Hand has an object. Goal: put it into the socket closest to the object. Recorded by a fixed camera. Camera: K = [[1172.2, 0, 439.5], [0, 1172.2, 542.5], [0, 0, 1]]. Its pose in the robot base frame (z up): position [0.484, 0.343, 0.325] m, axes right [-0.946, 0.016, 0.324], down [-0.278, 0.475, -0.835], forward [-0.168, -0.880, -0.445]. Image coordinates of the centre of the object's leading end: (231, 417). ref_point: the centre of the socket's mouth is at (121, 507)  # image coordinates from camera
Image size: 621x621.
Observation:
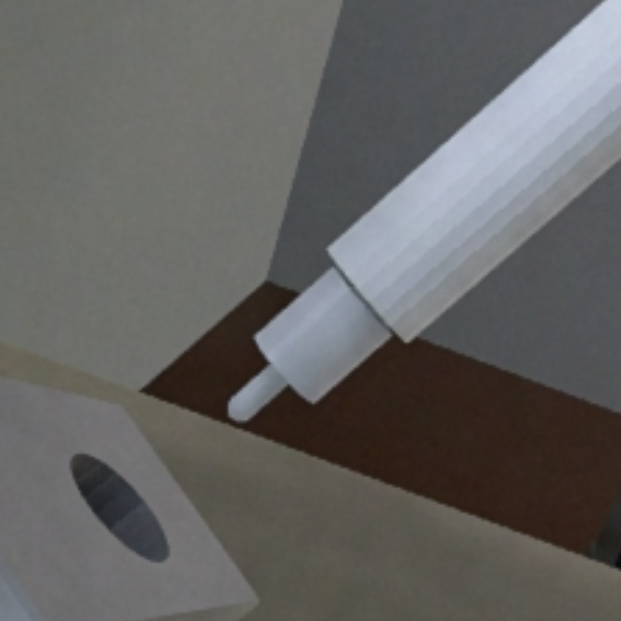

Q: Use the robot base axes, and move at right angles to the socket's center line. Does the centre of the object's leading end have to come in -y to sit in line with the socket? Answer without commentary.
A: no
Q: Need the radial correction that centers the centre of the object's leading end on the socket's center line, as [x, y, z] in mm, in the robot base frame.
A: [0.3, 4.0, 0.9]
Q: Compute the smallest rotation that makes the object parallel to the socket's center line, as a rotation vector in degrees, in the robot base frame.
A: [-1, -2, -1]
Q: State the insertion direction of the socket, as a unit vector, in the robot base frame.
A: [0.55, 0.14, -0.82]
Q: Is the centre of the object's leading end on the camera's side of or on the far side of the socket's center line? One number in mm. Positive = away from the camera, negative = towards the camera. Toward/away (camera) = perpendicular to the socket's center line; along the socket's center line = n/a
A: +4
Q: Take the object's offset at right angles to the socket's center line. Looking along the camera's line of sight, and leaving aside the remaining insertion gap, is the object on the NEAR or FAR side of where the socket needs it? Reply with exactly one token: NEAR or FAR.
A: FAR
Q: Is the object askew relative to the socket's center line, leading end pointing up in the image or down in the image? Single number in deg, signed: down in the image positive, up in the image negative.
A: +2
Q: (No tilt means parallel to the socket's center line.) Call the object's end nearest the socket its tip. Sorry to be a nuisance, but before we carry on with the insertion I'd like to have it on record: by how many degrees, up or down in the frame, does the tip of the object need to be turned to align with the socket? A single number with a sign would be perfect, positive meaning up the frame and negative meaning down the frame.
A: +2°
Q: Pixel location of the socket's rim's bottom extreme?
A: (166, 560)
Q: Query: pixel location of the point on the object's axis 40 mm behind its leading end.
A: (543, 141)
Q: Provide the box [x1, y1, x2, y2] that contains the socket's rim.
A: [70, 452, 168, 562]
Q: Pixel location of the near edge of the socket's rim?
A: (101, 523)
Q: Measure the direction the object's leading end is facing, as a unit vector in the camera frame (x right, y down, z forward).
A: [-0.76, 0.63, 0.14]
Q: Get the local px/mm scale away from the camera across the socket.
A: 3.5
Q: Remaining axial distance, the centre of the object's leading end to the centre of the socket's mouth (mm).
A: 13 mm
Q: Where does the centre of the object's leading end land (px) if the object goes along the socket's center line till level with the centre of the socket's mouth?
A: (131, 497)
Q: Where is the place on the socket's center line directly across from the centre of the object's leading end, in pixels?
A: (224, 424)
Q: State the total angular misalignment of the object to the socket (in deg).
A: 3°
